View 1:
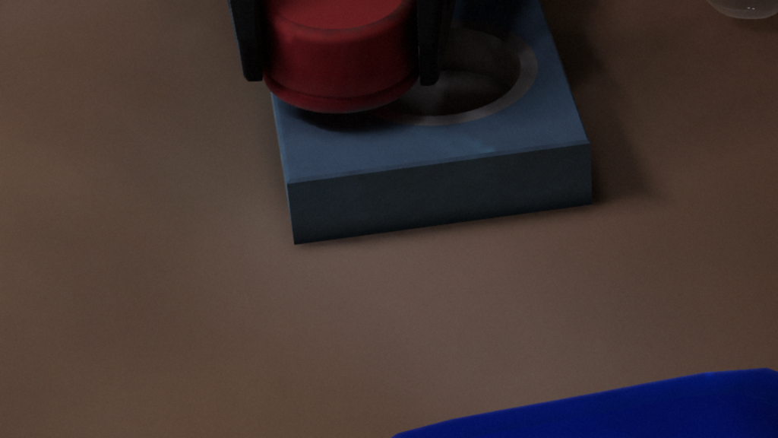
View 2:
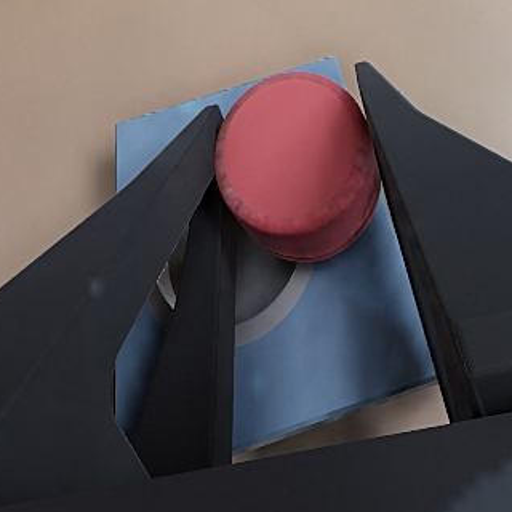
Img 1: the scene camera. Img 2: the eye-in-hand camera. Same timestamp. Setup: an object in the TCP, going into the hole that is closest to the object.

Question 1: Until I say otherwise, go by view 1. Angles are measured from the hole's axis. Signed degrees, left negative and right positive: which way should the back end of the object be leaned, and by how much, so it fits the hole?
-2°
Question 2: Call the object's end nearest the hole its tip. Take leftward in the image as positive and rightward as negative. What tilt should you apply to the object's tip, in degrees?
-2°
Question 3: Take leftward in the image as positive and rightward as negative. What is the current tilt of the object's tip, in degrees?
2°
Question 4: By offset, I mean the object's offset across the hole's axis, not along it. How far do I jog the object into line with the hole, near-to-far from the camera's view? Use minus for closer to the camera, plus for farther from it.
+5 mm
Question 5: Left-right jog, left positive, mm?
-20 mm
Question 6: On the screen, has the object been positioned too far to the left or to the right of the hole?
It has been positioned too far to the left.
